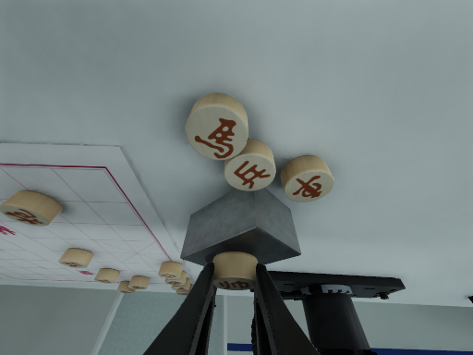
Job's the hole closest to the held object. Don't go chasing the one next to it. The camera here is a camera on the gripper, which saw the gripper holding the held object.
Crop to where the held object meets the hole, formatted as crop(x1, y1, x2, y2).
crop(180, 170, 300, 290)
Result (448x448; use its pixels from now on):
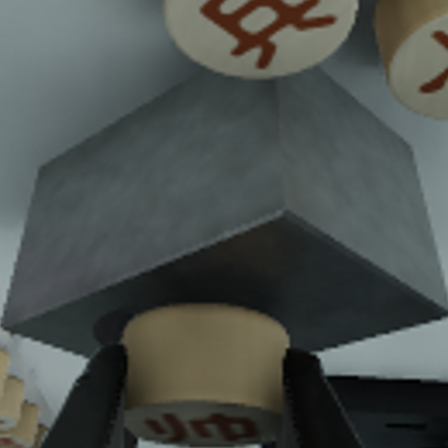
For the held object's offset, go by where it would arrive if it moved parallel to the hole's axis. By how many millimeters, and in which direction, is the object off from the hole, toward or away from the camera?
13.7 mm toward the camera
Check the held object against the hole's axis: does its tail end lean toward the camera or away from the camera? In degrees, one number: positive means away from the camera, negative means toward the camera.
+0.3
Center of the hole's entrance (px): (177, 336)
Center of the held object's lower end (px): (205, 332)
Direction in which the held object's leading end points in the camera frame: [0.02, -0.71, 0.71]
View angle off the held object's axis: 71.0°
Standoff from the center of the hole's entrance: 4.0 mm
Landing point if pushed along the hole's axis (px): (206, 305)
